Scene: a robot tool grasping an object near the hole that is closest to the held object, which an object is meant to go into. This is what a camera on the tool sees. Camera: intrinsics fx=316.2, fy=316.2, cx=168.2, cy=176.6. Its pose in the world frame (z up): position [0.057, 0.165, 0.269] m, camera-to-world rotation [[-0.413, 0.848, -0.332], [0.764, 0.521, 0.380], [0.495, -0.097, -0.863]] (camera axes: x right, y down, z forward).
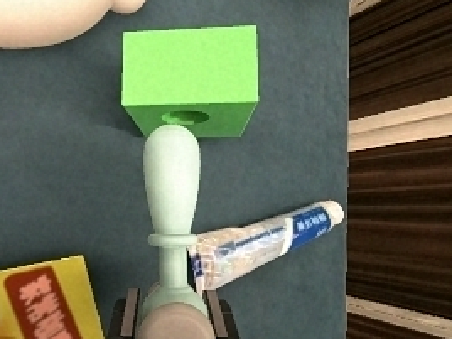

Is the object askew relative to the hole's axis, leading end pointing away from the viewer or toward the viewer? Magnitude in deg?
Away, 1.4°
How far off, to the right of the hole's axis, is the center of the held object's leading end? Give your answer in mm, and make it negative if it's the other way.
-9
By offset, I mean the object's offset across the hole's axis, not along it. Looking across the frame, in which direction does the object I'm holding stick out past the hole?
To the left.
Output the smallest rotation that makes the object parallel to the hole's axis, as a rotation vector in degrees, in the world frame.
[-1, 1, 0]
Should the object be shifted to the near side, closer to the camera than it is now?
No
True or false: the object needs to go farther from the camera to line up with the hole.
True
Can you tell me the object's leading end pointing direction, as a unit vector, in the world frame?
[-0.88, -0.47, -0.03]
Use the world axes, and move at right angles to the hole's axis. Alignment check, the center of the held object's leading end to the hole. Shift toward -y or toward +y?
+y
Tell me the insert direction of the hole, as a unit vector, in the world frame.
[-0.88, -0.47, 0.00]
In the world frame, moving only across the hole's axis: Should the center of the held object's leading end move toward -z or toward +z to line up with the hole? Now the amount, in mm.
-z, 22 mm
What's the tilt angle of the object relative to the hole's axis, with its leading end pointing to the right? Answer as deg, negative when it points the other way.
-0.7
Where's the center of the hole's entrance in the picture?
(185, 117)
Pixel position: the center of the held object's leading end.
(171, 125)
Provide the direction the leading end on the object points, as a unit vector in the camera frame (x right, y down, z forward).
[-0.01, -0.99, 0.14]
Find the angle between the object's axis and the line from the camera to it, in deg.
72.6°
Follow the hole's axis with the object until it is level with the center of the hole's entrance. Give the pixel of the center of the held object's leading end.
(171, 102)
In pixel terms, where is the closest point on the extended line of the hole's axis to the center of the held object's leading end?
(185, 137)
